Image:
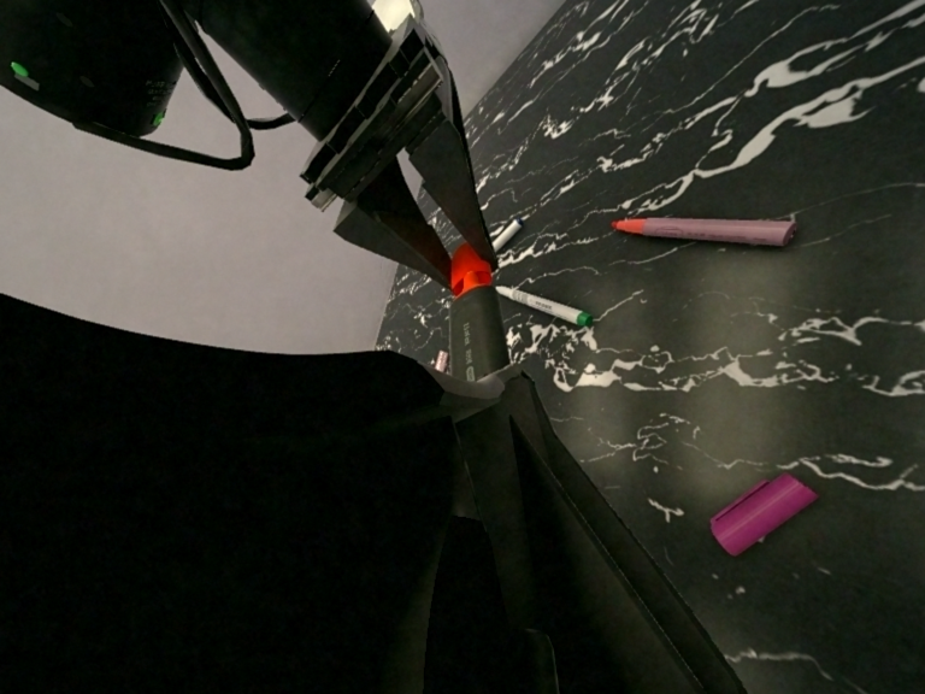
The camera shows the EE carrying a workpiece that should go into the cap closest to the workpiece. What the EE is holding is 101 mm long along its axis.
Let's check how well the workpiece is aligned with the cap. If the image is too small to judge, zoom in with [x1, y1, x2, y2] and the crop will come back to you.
[410, 200, 540, 330]
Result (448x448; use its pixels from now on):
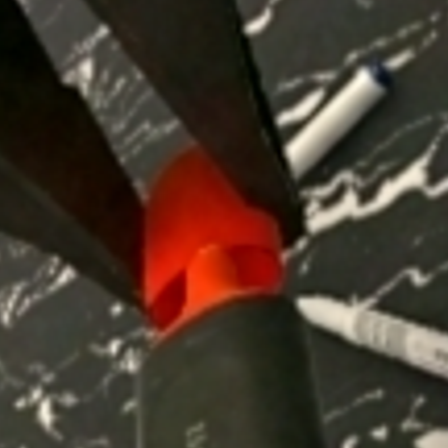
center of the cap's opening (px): (214, 294)
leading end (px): (208, 247)
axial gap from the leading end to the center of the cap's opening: 1.2 mm
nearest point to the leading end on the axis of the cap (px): (214, 299)
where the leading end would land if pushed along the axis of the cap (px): (208, 243)
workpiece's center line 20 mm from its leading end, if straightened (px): (217, 336)
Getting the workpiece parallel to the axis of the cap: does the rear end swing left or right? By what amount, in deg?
0°
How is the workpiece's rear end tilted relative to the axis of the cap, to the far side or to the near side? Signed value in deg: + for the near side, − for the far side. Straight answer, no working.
7
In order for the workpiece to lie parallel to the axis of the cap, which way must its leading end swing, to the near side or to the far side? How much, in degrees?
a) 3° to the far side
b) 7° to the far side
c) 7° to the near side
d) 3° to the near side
c
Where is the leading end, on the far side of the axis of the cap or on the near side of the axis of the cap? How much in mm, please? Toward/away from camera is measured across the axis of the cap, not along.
11.6 mm to the near side
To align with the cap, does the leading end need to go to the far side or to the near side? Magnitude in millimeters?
11.6 mm to the far side
